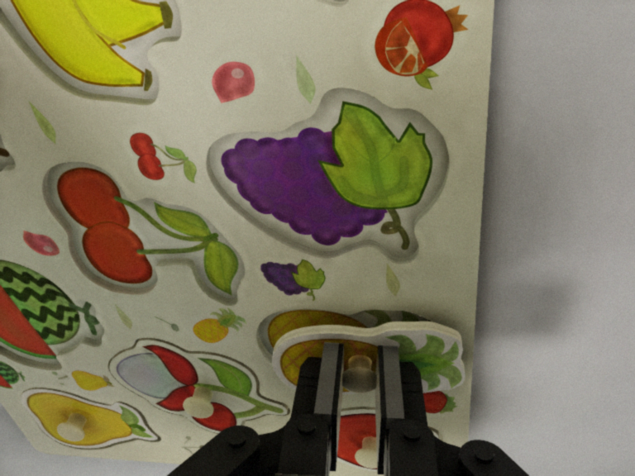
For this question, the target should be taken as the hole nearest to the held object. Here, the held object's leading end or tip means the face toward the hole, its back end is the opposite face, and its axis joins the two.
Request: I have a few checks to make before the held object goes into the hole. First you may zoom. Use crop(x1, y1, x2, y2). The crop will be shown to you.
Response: crop(160, 116, 520, 476)
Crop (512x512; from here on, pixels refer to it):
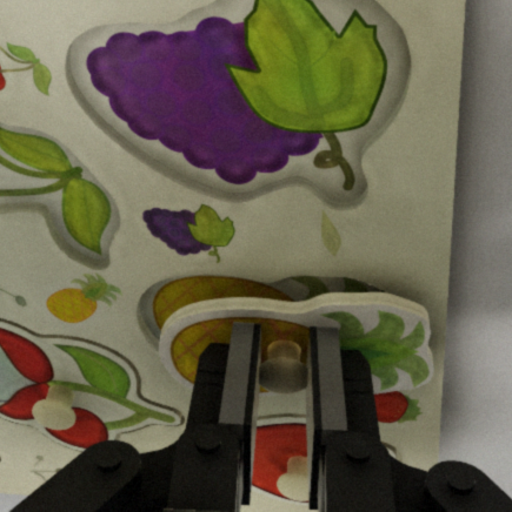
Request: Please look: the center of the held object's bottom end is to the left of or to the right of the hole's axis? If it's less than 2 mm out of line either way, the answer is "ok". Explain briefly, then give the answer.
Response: Leading end at (293, 344), hole at (266, 325)
Gap along the axis ≈ 7.3 mm
Pushed straight in, it lands at (296, 321)
Its miss has a component of 29.3 px to the right
Scale that way ≈ 3.89 px/mm
Offset = 29.3 / 3.89 = 7.5 mm
So: right
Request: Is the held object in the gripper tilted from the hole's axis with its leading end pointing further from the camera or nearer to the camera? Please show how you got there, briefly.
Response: Leading end at (293, 344)
10 mm back along its center line: (293, 378)
If it were straight, that would be at (290, 377)
The difference has a component of 0.8 px further from the camera
At about 2.51 px/mm, that's 0.8 / 2.51 = 0.3 mm
Its back end leans asin(0.3 / 10) = 2° that way, so its leading end points nearer to the camera
So: nearer
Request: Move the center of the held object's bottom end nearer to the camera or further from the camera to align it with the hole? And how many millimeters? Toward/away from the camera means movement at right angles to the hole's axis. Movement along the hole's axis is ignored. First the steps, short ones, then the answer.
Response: Leading end at (293, 344), hole at (266, 325)
Gap along the axis ≈ 7.3 mm
Pushed straight in, it lands at (296, 321)
Its miss has a component of 7.9 px nearer to the camera
Scale that way ≈ 2.5 px/mm
Offset = 7.9 / 2.5 = 3.2 mm
So: 3.2 mm further
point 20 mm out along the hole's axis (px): (257, 389)
